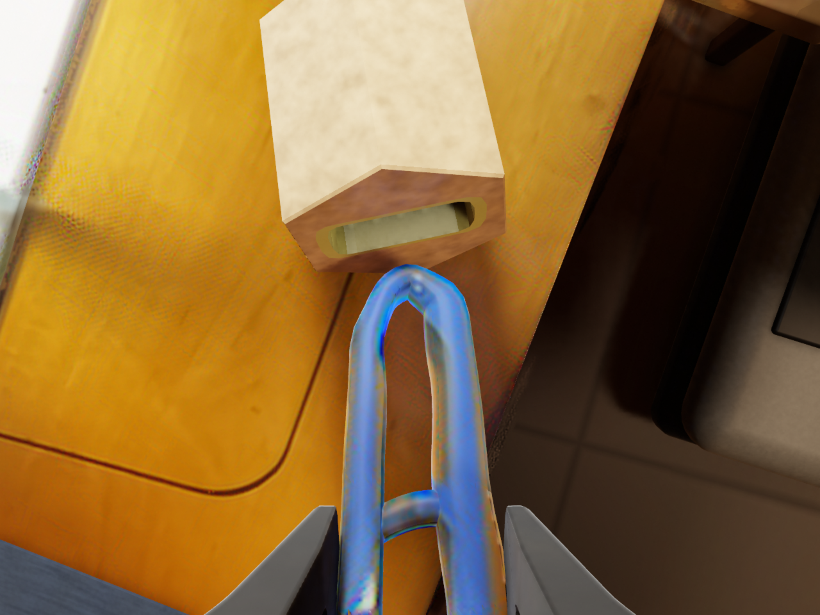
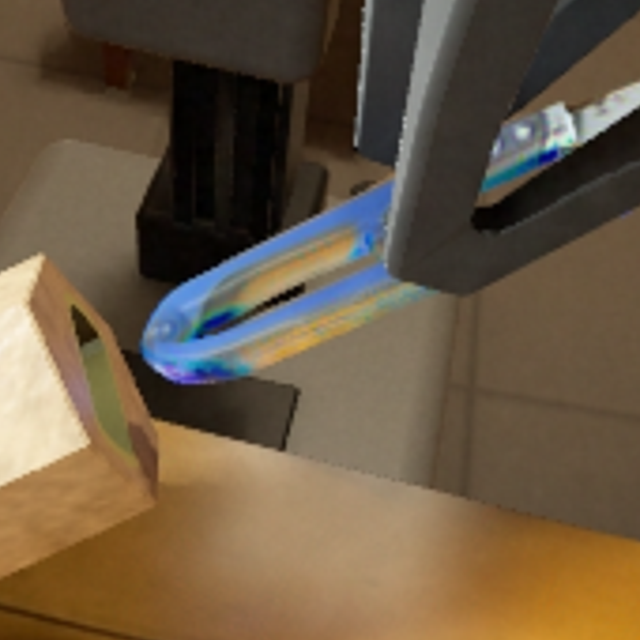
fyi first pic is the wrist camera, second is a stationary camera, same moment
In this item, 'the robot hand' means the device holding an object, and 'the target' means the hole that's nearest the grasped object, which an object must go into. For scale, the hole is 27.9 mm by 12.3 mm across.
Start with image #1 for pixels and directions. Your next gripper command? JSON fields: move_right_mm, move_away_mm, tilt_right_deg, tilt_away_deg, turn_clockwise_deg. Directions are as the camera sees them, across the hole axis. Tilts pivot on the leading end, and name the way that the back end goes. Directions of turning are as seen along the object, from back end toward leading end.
{"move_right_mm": 0.0, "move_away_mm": -0.2, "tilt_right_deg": 8, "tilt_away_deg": 8, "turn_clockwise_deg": -9}
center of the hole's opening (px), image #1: (402, 228)
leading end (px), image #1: (409, 270)
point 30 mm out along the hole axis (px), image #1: (428, 381)
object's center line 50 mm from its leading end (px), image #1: (415, 551)
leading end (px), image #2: (148, 356)
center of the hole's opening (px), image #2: (100, 377)
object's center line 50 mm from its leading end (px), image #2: (422, 230)
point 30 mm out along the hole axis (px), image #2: (266, 300)
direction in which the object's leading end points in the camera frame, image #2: [-0.90, 0.39, 0.17]
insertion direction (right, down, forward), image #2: [-0.91, 0.42, -0.02]
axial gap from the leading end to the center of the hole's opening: 8.5 mm
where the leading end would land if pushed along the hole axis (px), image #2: (101, 378)
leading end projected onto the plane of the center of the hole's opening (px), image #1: (402, 229)
